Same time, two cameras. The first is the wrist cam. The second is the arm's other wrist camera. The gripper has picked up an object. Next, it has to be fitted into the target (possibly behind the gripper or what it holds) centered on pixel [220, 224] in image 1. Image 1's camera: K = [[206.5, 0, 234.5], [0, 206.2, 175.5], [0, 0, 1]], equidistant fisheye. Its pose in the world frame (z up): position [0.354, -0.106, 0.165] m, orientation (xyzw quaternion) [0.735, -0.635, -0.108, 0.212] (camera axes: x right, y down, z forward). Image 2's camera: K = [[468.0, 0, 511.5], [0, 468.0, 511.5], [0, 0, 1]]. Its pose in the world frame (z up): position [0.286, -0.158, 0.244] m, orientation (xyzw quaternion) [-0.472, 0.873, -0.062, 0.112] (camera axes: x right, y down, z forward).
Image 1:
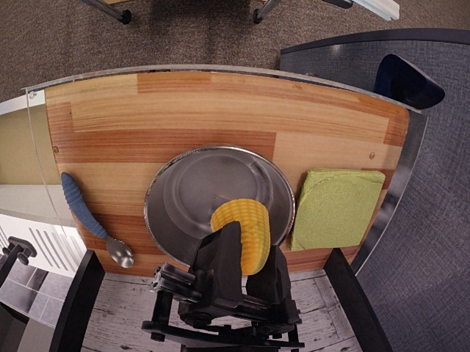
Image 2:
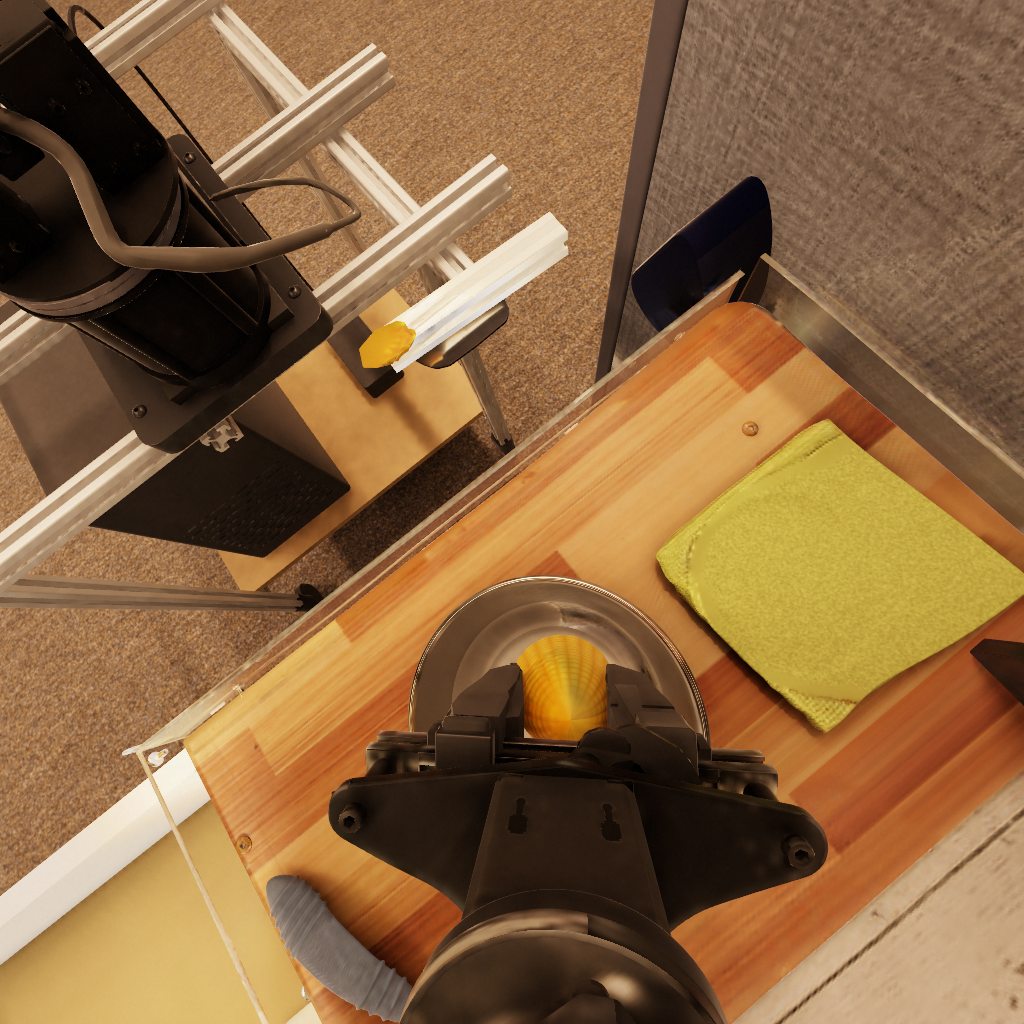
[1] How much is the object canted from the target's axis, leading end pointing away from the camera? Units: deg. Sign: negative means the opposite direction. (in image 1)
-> -6

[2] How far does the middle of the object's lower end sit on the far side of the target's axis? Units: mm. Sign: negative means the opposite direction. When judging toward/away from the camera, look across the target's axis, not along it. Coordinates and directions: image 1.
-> -6.2

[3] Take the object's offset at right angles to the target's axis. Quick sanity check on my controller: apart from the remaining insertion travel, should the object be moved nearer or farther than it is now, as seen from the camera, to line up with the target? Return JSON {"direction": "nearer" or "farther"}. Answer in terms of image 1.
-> {"direction": "farther"}
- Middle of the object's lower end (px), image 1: (239, 221)
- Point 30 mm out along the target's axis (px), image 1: (223, 255)
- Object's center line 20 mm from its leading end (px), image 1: (244, 243)
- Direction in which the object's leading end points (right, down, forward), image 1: [-0.13, -0.53, 0.84]
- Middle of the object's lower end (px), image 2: (562, 689)
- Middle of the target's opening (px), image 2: (551, 726)
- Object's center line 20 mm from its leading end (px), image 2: (565, 702)
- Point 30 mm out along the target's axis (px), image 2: (546, 747)
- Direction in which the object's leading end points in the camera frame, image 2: [0.06, 0.16, 0.99]
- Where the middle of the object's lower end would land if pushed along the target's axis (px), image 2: (563, 687)
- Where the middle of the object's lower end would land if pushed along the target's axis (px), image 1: (238, 215)
